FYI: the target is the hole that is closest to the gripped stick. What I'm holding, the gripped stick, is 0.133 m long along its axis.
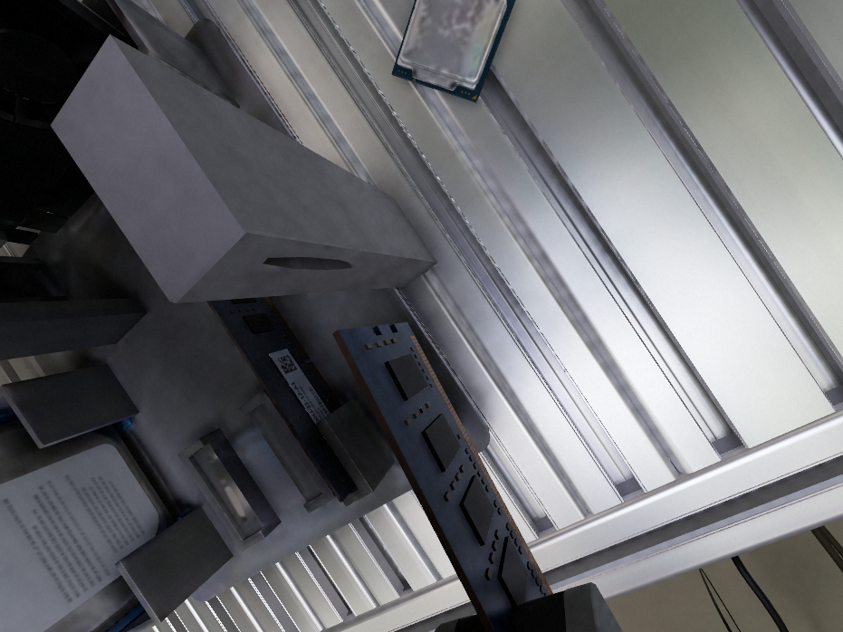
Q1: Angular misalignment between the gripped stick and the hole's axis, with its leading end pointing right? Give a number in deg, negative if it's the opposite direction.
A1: +6
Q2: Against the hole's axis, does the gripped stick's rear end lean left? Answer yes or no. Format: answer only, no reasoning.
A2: yes
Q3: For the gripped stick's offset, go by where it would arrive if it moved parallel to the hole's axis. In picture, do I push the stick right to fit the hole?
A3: No
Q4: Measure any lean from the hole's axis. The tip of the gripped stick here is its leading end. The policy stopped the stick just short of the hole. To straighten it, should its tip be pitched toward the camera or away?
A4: Its tip should be pitched toward the camera.
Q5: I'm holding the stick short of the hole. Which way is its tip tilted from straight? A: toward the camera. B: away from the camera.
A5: B
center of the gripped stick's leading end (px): [377, 326]
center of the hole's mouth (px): [319, 264]
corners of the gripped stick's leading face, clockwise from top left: [332, 333], [337, 329], [407, 322], [403, 324]
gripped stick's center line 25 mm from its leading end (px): [433, 432]
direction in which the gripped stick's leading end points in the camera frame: [-0.48, -0.88, 0.07]
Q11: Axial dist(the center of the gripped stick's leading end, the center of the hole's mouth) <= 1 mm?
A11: no
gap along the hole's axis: 18 mm
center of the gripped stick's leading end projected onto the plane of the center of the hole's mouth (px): [329, 257]
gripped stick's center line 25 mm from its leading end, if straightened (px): [443, 424]
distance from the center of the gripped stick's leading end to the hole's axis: 3 mm
